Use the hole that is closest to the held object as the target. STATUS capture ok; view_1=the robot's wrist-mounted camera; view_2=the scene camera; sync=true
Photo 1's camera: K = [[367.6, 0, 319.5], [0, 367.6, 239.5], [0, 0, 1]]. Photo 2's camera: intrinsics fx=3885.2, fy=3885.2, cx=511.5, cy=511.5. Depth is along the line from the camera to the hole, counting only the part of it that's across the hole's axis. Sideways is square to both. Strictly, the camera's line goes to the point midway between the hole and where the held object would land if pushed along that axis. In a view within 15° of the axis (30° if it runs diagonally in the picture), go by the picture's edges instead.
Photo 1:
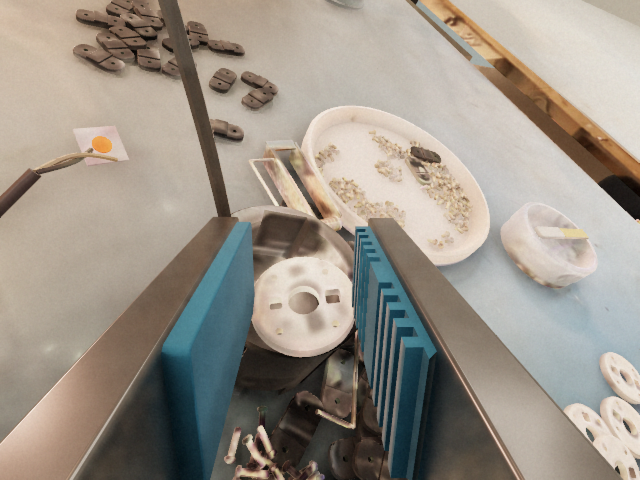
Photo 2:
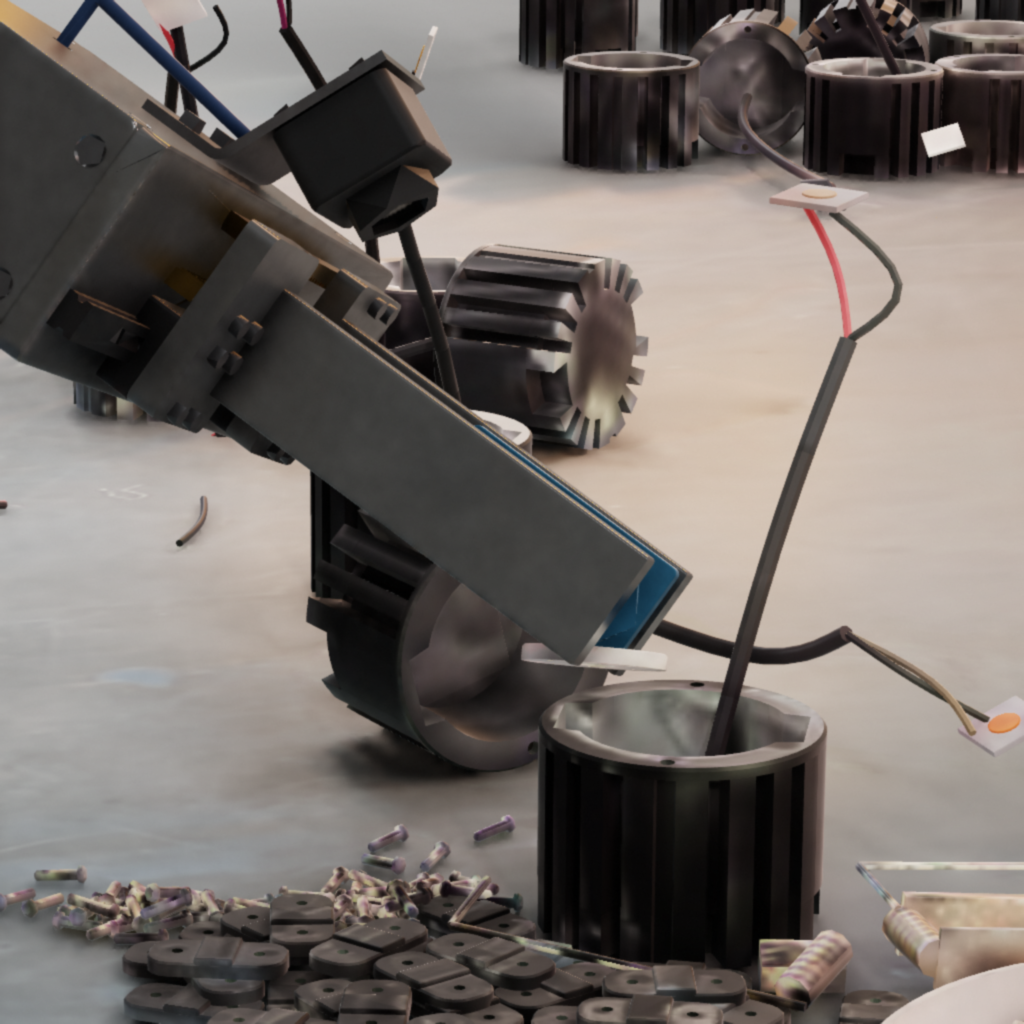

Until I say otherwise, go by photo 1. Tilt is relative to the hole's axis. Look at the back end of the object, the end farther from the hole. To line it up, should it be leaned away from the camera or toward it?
Away
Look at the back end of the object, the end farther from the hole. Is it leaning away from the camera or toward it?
Toward it
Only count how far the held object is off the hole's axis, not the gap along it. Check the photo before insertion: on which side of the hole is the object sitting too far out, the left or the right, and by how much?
The right, 8 mm
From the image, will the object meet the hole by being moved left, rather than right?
Yes
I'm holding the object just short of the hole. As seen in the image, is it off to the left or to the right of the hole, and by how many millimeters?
To the right, 8 mm
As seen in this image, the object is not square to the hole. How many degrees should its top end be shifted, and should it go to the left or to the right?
17.3 degrees, to the right
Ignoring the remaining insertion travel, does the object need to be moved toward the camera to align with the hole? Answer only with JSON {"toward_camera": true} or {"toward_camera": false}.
{"toward_camera": false}
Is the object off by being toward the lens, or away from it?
Toward the lens, 14 mm.
